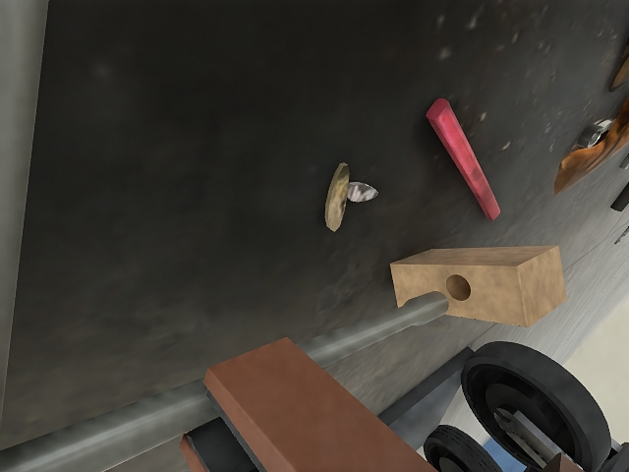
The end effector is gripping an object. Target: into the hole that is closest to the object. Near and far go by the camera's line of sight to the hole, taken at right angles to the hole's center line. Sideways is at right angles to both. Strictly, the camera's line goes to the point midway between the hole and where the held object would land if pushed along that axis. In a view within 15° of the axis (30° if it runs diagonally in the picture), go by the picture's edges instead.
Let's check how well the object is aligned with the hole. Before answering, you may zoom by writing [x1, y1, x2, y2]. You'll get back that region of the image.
[370, 220, 540, 390]
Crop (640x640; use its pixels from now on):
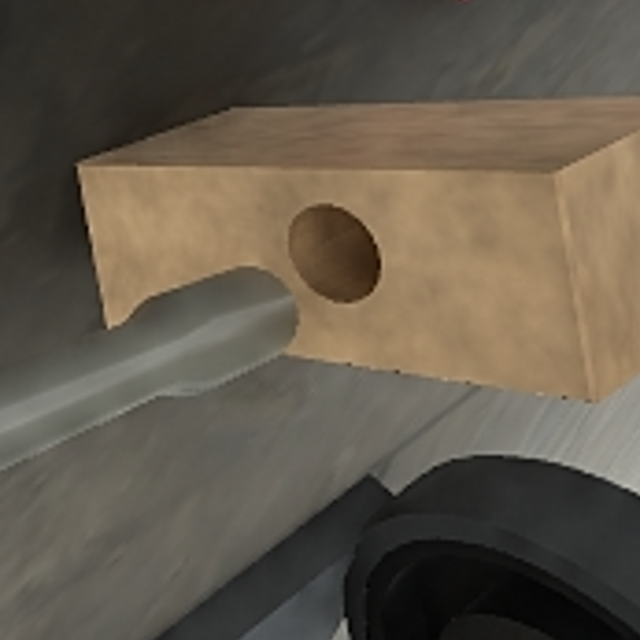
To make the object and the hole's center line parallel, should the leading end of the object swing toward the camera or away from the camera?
toward
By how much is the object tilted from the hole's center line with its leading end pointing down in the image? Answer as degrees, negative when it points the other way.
+2
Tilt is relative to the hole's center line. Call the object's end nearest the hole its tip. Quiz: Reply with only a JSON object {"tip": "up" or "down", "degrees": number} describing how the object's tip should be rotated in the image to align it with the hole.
{"tip": "up", "degrees": 2}
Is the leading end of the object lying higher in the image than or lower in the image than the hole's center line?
lower
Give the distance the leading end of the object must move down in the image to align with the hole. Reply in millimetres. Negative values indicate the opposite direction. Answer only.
-2.7
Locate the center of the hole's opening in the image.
(333, 253)
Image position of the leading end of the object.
(251, 312)
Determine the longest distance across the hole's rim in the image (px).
108 px
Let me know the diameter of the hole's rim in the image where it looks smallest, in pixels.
82 px
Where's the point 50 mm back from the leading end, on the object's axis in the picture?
(99, 375)
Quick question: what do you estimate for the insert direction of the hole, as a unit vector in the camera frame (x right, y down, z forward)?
[0.81, -0.20, 0.55]
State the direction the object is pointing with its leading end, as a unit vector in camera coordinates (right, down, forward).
[0.65, -0.01, 0.76]
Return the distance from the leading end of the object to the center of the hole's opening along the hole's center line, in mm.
23.2 mm
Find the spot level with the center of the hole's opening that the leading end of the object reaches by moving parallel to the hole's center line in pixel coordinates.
(339, 269)
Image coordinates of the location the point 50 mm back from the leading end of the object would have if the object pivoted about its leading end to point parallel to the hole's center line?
(18, 426)
